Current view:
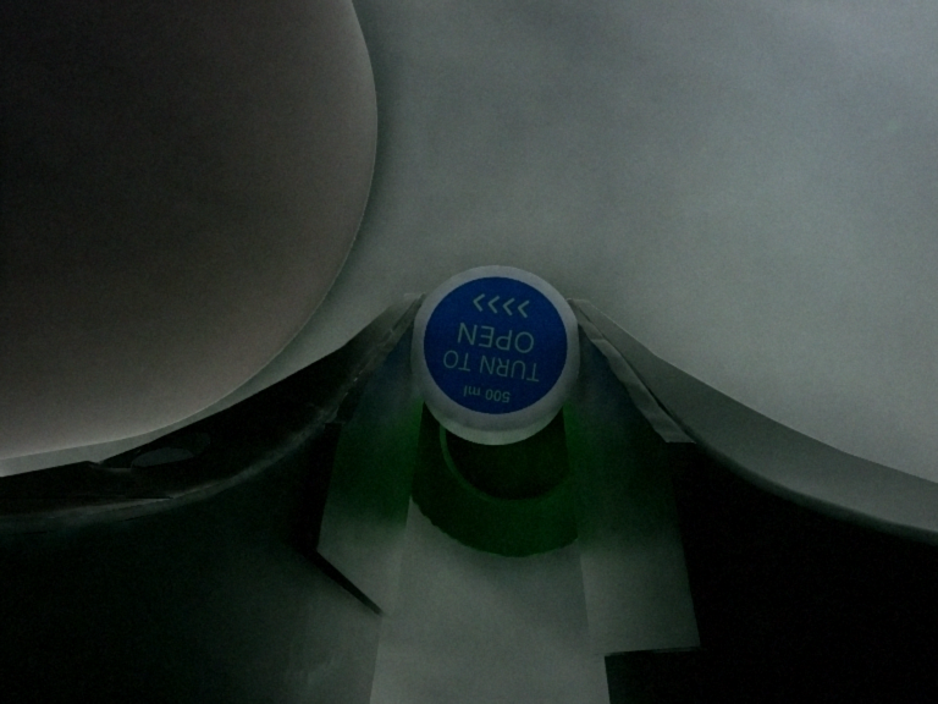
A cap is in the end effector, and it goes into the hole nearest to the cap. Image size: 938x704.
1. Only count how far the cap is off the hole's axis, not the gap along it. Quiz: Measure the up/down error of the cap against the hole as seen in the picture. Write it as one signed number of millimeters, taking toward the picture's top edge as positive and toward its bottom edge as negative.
+13.0 mm
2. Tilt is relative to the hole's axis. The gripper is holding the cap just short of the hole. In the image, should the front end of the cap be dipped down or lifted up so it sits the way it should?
up
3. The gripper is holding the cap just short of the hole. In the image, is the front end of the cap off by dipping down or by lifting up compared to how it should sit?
down
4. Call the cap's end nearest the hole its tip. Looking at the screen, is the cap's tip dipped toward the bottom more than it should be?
Yes
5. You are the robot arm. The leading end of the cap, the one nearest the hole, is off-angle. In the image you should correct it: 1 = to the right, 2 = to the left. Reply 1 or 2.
1
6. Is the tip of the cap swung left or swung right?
It's swung left.
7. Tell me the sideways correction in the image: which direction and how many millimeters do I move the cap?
Right, 3.2 mm
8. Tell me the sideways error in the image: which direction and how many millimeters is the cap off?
Left, 3.2 mm
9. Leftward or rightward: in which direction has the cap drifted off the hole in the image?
Leftward
